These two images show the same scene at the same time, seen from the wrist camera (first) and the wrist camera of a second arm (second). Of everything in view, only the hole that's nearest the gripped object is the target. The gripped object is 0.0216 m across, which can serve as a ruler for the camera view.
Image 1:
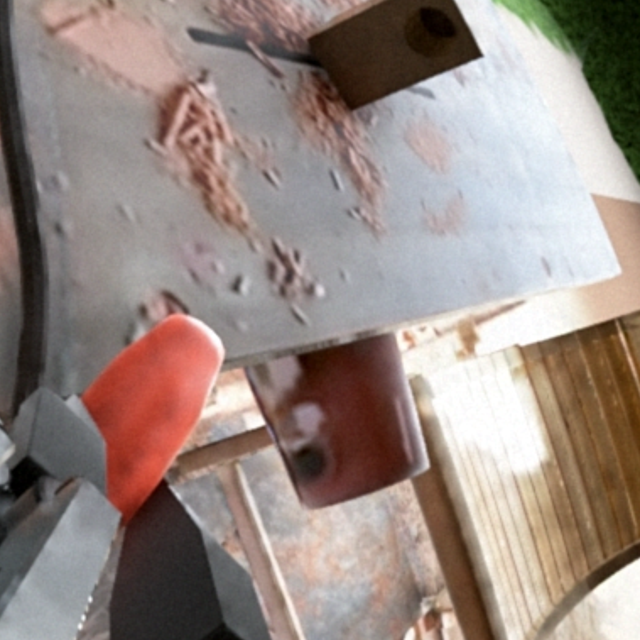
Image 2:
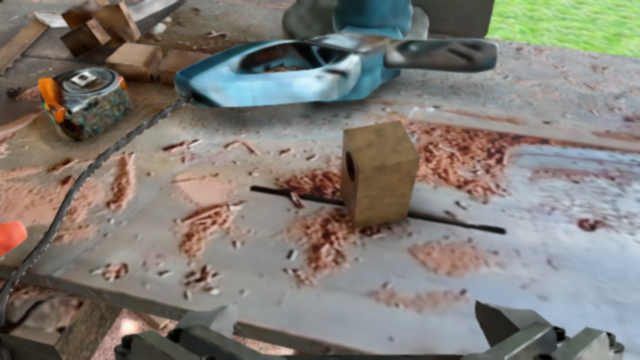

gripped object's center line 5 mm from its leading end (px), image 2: [13, 233]
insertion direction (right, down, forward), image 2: [0.97, -0.19, 0.17]
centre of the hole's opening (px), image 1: [429, 32]

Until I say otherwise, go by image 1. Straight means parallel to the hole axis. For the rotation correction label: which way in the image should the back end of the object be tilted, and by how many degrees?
Right, 6.0°

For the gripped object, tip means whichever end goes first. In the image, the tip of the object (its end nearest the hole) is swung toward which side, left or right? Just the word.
right
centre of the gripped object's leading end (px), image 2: [20, 229]
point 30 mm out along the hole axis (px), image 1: [416, 50]
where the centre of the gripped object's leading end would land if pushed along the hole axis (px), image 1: [428, 33]
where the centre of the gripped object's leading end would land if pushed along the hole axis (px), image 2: [350, 167]

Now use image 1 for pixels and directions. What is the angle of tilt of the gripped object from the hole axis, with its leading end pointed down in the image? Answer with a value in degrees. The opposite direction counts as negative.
-14.2
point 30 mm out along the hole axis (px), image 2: [312, 173]
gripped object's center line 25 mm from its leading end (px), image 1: [124, 431]
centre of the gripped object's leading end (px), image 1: [195, 338]
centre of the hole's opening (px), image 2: [350, 166]
